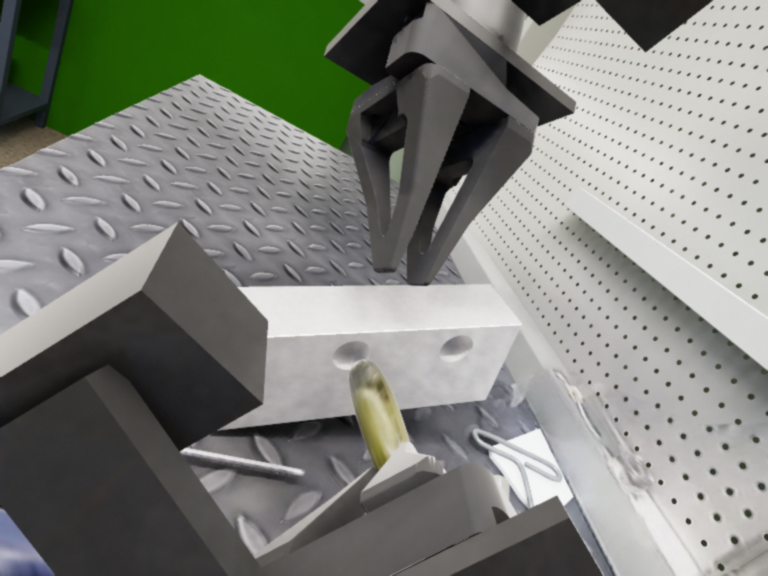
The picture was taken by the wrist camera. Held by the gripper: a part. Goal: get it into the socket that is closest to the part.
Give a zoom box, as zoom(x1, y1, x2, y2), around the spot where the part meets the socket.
zoom(260, 260, 460, 460)
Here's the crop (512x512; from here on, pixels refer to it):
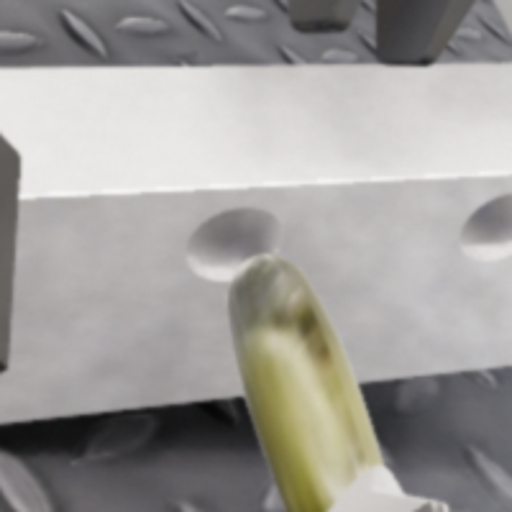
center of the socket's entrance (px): (235, 245)
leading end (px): (259, 270)
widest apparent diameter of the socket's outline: 102 px
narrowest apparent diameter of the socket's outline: 69 px
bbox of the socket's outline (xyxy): [185, 207, 283, 281]
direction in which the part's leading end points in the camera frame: [-0.32, -0.70, 0.64]
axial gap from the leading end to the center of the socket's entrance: 13 mm
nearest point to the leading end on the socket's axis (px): (250, 292)
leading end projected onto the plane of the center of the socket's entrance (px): (242, 223)
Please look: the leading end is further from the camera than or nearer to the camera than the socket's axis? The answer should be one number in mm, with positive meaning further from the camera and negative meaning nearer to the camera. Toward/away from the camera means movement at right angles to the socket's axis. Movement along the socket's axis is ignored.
-5
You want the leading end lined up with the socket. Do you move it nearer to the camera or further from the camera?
further
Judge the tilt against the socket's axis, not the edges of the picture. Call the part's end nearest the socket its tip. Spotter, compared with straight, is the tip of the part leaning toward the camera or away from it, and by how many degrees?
Toward the camera, 9.1°
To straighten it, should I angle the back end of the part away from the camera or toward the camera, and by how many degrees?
Toward the camera, 9.1 degrees
